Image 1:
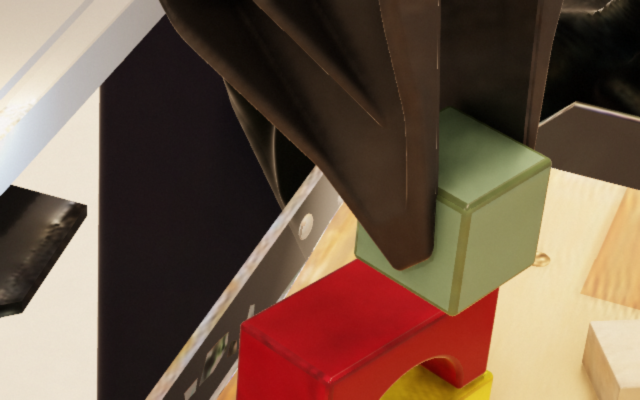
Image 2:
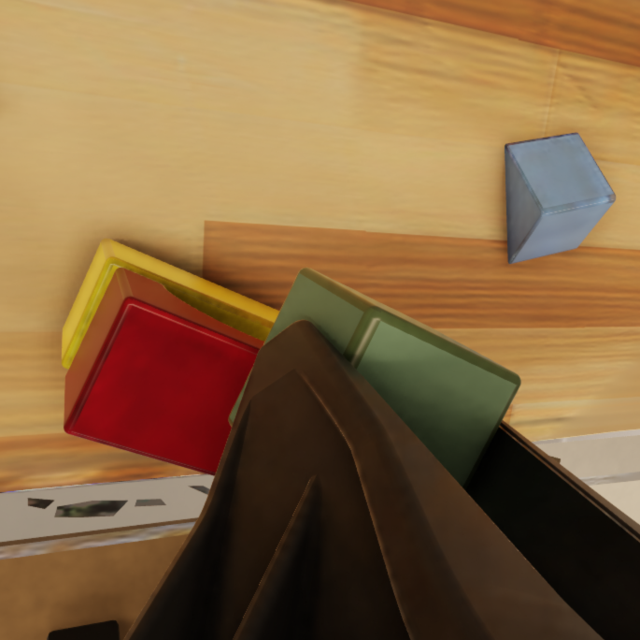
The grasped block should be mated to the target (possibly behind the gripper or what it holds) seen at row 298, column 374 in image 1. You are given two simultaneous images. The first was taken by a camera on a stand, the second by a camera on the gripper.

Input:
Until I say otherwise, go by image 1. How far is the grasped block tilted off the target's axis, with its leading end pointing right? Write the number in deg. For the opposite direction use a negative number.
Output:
0

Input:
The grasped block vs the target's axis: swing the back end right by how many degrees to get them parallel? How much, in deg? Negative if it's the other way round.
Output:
0

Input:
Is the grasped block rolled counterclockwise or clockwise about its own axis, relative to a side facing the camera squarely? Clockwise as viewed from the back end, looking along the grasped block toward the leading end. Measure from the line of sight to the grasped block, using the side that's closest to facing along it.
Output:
Clockwise

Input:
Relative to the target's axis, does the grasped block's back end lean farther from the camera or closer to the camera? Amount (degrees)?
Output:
Closer, 1 degree

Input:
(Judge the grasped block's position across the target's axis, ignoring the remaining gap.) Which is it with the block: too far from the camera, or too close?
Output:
Too close to the camera, 14.3 mm.

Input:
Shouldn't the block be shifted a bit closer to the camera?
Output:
No
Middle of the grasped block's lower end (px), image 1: x=443, y=262
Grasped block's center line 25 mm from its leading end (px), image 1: x=457, y=168
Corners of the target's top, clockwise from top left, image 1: x=237, y=321, x=412, y=224, x=503, y=277, x=330, y=383
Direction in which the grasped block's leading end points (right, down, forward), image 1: [-0.07, 0.82, 0.57]
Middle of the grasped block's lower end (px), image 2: x=333, y=371
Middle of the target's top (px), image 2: x=240, y=416
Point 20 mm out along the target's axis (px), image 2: x=265, y=459
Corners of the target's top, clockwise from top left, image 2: x=127, y=295, x=386, y=401, x=328, y=511, x=60, y=435
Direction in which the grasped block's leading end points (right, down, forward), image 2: [-0.43, -0.30, 0.85]
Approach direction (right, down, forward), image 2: [-0.41, -0.30, 0.86]
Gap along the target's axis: 23.1 mm
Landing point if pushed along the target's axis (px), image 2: x=294, y=334
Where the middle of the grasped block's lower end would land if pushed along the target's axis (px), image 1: x=432, y=344

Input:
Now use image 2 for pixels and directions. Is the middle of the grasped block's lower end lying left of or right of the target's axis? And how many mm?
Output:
Right, 12.5 mm

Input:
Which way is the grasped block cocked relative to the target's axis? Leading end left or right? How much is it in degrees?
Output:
Left, 1 degree

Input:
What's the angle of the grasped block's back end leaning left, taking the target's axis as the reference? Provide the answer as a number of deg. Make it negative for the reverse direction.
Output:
-1
